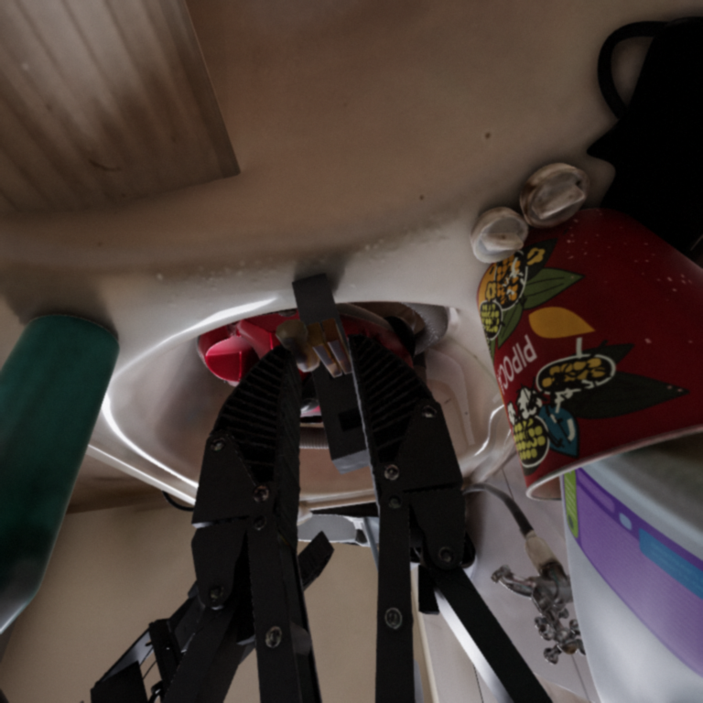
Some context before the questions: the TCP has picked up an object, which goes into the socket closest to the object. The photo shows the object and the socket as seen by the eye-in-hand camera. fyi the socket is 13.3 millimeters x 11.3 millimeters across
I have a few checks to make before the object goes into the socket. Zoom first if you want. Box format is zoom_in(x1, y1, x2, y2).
zoom_in(300, 310, 430, 440)
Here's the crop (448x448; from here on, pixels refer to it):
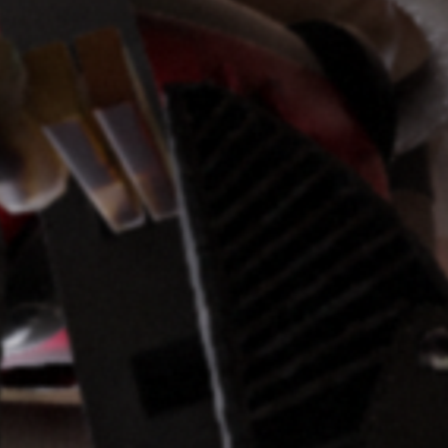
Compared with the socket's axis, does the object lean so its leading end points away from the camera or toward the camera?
away
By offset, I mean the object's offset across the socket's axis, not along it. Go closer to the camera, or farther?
Farther.
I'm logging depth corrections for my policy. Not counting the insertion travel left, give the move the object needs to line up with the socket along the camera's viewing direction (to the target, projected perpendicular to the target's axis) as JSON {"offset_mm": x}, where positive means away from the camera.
{"offset_mm": 10.4}
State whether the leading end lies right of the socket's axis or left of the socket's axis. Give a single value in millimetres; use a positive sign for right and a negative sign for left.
2.8
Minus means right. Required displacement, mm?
2.8 mm
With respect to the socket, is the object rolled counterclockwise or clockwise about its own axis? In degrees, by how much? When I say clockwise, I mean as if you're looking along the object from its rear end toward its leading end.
clockwise, 2°
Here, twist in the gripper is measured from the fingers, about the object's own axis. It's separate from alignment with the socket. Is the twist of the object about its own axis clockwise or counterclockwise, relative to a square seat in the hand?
counterclockwise
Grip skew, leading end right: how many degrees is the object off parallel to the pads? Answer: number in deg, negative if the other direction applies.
4
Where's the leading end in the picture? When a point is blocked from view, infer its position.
(142, 194)
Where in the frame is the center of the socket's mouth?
(127, 202)
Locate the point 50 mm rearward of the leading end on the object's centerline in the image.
(84, 83)
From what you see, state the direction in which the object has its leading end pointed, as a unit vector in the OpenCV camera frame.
[0.11, 0.31, 0.94]
